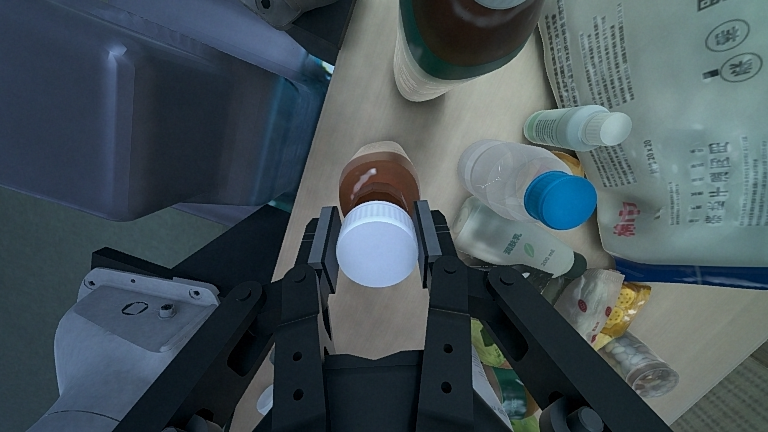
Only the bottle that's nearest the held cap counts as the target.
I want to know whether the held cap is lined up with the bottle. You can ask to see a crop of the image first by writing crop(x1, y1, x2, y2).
crop(300, 170, 450, 320)
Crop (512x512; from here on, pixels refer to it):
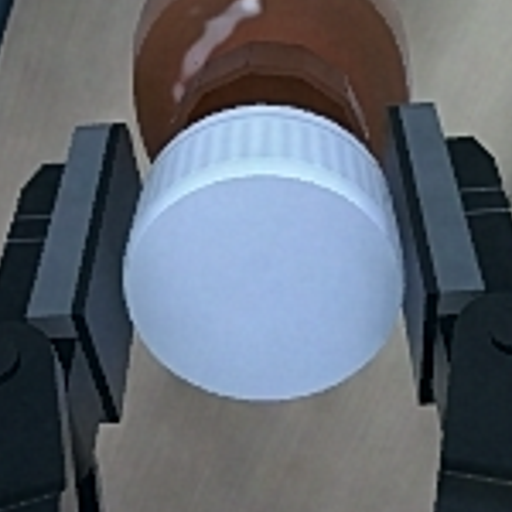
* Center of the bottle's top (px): (267, 164)
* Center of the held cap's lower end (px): (266, 215)
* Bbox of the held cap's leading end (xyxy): [141, 101, 390, 316]
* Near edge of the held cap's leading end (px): (275, 101)
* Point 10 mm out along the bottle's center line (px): (265, 188)
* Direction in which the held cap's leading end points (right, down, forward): [-0.01, -0.46, 0.89]
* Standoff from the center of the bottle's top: 5.8 mm
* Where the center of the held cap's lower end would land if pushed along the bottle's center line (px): (267, 201)
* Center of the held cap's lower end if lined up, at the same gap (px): (266, 178)
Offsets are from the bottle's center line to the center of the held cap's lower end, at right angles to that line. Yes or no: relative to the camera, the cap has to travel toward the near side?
Yes
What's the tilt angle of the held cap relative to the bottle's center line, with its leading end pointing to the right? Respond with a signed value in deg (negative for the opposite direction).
-1
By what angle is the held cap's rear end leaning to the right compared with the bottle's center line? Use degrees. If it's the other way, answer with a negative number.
1
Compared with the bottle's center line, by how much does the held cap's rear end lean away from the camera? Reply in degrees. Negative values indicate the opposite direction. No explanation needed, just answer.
7
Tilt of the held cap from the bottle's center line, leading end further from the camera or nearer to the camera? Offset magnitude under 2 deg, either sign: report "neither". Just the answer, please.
Nearer
